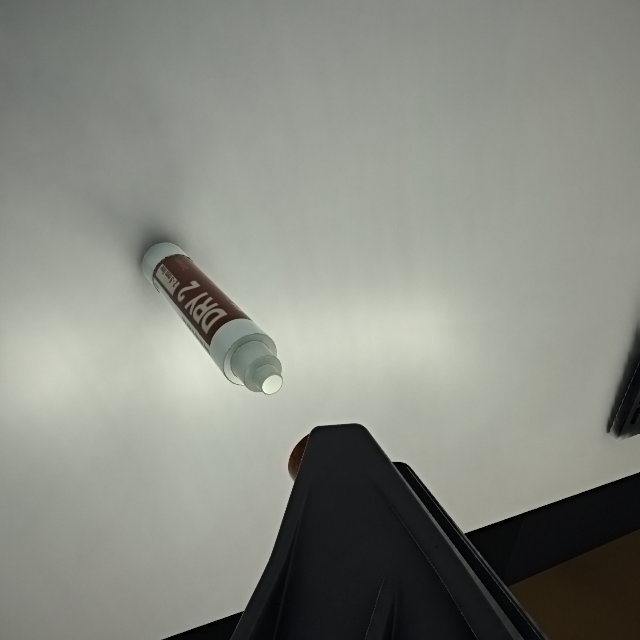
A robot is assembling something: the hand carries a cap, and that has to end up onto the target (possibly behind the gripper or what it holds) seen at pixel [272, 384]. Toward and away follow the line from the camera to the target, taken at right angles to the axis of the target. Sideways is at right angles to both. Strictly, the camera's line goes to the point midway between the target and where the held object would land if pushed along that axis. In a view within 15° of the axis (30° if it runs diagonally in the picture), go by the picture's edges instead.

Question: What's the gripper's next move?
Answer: Move the cap 3.5 mm right and 3.3 mm away from the camera. Then slide it straight on.
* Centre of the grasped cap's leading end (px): (316, 456)
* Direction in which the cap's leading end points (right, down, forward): [-0.49, -0.40, 0.77]
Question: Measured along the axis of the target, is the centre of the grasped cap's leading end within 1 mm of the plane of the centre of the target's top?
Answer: No
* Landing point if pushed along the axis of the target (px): (255, 386)
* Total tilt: 1 deg
